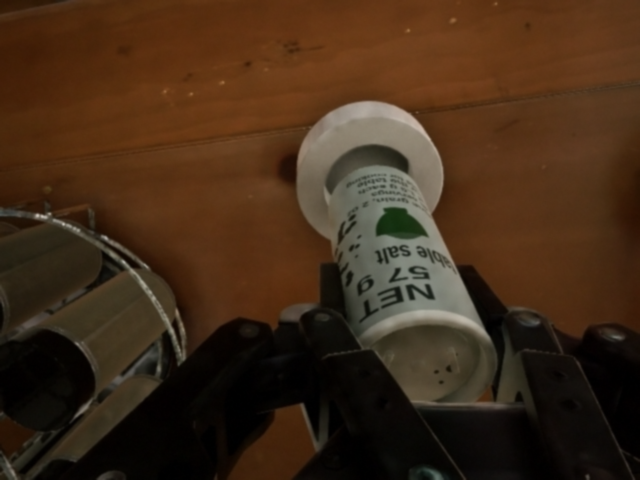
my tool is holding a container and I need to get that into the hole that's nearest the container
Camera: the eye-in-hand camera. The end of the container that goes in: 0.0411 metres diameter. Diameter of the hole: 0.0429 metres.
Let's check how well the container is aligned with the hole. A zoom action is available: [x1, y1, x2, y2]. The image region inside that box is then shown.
[200, 70, 570, 440]
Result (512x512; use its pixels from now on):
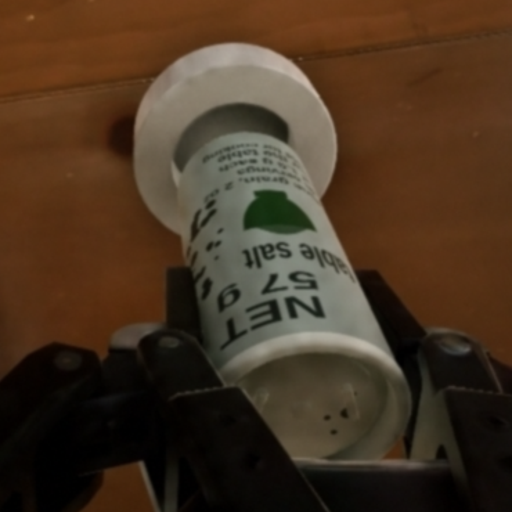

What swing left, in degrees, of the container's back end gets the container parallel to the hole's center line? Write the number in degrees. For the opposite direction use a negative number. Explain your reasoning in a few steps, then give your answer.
Leading end at (241, 190)
50 mm back along its center line: (266, 284)
If it were straight, that would be at (267, 284)
The difference has a component of 0.9 px left
At about 3.97 px/mm, that's 0.9 / 3.97 = 0.2 mm
Its back end leans asin(0.2 / 50) = 0° that way
Answer: 0

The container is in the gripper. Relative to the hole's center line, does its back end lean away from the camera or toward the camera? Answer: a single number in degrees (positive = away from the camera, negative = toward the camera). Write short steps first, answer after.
If it were straight, the container would be seen about 30° from end-on
It's seen about 29° from end-on
Its back end leans 30 - 29 = 1° toward the camera, so its leading end points away from the camera
Answer: -1

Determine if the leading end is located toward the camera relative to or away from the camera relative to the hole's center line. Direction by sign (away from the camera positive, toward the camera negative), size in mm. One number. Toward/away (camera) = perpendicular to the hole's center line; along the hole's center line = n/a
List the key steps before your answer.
Leading end at (241, 190), hole at (235, 163)
Gap along the axis ≈ 15.8 mm
Pushed straight in, it lands at (235, 167)
Its miss has a component of 4.7 px away from the camera
Scale that way ≈ 2.63 px/mm
Offset = 4.7 / 2.63 = 1.8 mm
Answer: +1.8
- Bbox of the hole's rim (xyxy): [171, 102, 298, 217]
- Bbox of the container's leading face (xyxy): [177, 130, 305, 243]
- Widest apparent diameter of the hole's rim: 128 px
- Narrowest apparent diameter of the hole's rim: 113 px
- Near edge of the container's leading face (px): (226, 133)
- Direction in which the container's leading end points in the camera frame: [-0.03, -0.53, 0.85]
